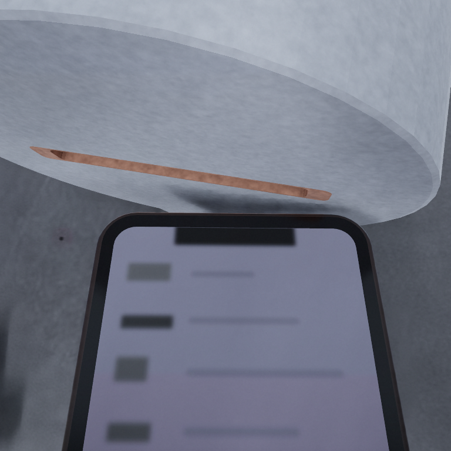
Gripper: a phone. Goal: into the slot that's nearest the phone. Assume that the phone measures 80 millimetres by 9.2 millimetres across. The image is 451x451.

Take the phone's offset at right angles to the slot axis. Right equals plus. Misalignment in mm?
20 mm
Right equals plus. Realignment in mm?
-20 mm
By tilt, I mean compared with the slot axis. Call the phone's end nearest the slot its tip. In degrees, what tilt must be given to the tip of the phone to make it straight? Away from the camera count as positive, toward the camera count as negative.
-21°
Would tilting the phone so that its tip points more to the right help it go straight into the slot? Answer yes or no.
yes
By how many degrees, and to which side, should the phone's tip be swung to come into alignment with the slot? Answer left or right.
8 degrees, right
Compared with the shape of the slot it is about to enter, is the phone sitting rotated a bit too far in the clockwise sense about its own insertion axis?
Yes
